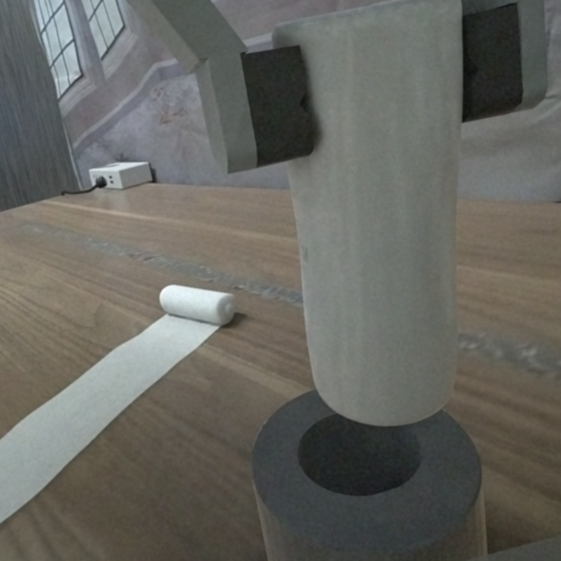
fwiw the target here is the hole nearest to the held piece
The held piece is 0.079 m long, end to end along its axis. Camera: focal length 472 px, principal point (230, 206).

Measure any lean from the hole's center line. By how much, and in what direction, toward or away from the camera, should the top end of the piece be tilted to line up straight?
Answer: 8° away from the camera
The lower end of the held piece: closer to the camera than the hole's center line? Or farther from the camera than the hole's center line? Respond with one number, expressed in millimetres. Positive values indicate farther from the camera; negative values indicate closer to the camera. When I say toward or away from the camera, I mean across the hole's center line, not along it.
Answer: -9.7
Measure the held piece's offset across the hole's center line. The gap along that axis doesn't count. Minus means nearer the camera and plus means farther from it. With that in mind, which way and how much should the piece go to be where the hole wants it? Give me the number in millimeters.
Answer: +9.7 mm
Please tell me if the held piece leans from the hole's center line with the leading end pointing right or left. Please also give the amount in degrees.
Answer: 2 degrees left
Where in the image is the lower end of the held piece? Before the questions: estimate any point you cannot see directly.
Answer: (381, 377)
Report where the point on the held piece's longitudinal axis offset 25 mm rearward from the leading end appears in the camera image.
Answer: (376, 284)
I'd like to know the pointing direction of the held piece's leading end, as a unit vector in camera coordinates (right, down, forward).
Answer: [0.16, 0.92, 0.37]
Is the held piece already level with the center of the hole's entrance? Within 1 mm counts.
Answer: No
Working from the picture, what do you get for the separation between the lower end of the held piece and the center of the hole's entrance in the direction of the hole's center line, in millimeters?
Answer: 27.8
